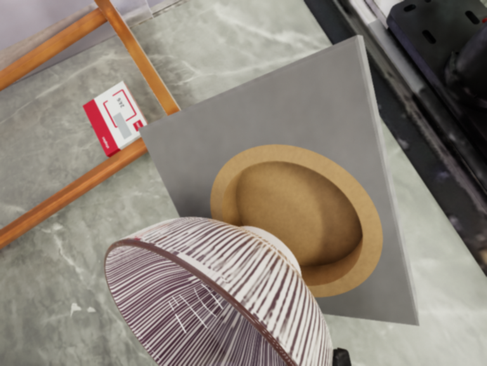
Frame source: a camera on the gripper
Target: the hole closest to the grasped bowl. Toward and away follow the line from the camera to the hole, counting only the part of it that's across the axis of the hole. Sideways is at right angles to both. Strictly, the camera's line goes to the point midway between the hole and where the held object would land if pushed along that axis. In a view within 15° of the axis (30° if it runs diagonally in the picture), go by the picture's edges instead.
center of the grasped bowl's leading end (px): (261, 261)
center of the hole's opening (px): (284, 228)
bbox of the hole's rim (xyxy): [222, 161, 362, 285]
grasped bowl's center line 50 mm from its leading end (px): (206, 335)
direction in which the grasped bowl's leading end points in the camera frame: [0.54, -0.44, 0.72]
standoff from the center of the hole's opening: 3 mm
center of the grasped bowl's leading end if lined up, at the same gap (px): (282, 231)
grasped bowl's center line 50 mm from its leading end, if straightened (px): (215, 337)
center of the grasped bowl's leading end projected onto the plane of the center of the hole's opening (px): (263, 258)
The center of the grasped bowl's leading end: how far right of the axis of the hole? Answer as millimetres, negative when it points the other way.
-1
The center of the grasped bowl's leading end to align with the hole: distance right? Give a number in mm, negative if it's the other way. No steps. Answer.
1
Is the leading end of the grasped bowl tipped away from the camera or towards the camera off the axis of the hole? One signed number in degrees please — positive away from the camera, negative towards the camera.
-5
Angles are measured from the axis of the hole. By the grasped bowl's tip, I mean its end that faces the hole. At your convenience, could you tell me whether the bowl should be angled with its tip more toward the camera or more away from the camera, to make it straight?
Away
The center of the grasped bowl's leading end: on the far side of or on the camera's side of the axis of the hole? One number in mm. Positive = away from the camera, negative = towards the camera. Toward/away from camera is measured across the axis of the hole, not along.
27
